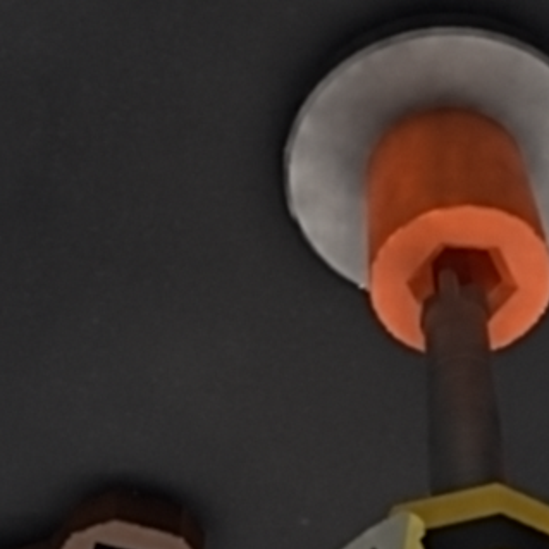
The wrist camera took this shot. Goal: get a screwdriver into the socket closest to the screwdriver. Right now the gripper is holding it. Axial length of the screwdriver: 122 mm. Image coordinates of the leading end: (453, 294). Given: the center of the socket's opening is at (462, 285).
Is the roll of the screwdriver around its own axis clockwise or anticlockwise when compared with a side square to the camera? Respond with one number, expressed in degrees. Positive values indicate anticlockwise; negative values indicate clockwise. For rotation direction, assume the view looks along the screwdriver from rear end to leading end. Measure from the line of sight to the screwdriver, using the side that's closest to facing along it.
-34

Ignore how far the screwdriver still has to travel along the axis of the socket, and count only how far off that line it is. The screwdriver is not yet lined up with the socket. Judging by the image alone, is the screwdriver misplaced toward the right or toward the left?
Toward the left

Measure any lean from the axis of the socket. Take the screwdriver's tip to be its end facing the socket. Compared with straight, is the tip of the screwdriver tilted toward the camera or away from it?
The tip is tilted 10° away from the camera.

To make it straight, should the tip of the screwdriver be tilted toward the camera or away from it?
The tip should be tilted 10° toward the camera.

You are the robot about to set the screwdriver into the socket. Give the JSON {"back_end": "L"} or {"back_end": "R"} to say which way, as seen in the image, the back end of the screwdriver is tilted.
{"back_end": "L"}

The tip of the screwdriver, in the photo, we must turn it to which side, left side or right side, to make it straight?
left

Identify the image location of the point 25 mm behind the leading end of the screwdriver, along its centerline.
(460, 380)

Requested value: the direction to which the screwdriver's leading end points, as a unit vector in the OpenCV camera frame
[-0.05, -0.34, 0.94]

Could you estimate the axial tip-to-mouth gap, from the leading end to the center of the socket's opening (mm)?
1.9 mm

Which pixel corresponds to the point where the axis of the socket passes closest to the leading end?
(463, 293)

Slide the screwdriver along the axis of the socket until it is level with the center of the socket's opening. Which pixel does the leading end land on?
(452, 286)

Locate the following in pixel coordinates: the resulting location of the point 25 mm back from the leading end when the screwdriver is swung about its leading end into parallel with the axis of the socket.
(470, 406)
